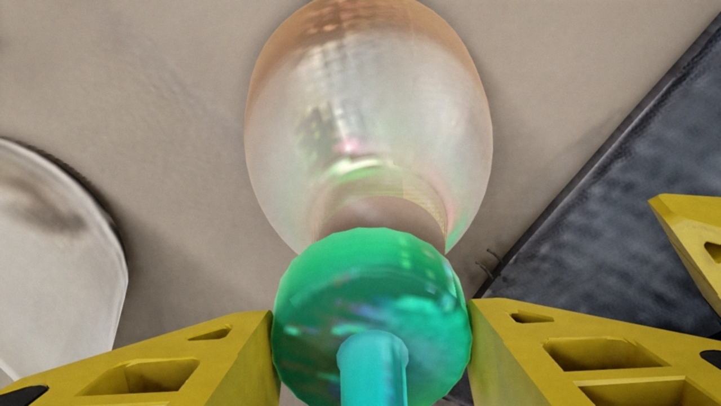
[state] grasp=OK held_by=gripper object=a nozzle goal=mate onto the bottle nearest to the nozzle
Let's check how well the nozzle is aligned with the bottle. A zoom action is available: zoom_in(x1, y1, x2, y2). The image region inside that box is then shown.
zoom_in(250, 96, 560, 406)
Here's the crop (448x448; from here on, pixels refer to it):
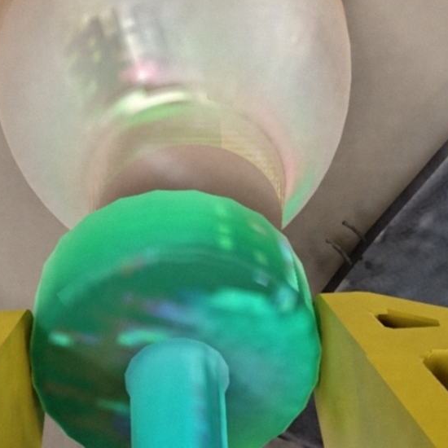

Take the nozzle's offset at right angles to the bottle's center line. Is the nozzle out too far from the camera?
Yes

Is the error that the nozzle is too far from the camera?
Yes

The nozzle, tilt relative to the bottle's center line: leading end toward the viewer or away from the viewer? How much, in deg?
1° away
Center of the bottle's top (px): [189, 226]
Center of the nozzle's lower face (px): [172, 303]
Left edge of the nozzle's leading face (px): [37, 316]
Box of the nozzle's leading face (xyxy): [36, 187, 306, 405]
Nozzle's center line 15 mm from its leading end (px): [177, 392]
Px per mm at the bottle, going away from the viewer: 6.5
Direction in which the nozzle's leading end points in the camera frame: [-0.03, -0.46, 0.89]
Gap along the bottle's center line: 12.4 mm
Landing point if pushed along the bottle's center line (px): [167, 245]
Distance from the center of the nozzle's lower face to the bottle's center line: 4.0 mm
